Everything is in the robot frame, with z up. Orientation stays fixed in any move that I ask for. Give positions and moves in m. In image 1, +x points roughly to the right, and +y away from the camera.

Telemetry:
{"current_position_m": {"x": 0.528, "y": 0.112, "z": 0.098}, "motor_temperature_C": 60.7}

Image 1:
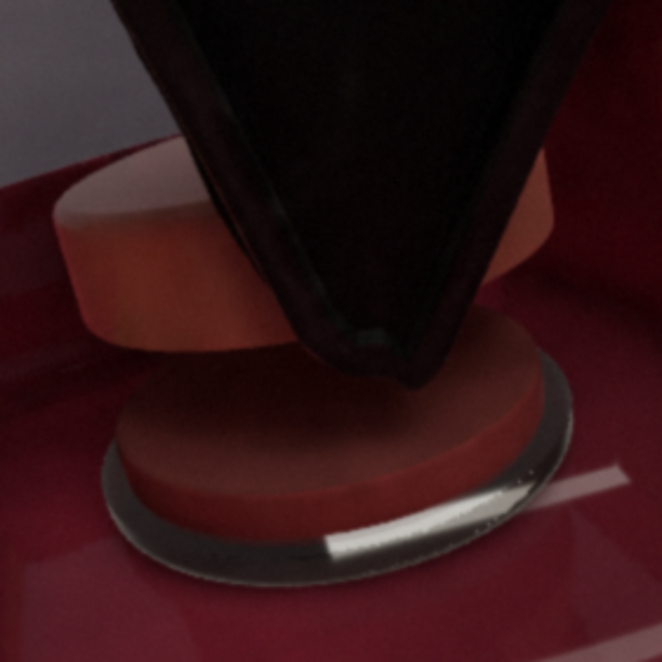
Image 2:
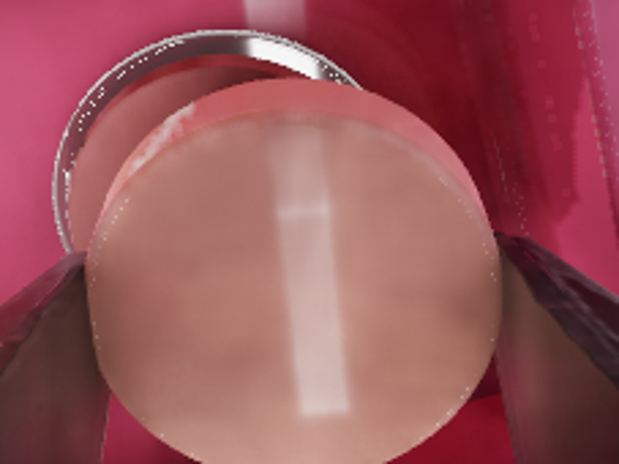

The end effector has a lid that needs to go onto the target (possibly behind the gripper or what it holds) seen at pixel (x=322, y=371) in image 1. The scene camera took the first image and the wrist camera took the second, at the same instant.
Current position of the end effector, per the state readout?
{"x": 0.528, "y": 0.112, "z": 0.098}
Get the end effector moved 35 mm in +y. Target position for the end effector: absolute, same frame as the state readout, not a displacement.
{"x": 0.528, "y": 0.147, "z": 0.098}
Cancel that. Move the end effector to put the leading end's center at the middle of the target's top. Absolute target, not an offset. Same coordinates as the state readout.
{"x": 0.526, "y": 0.102, "z": 0.086}
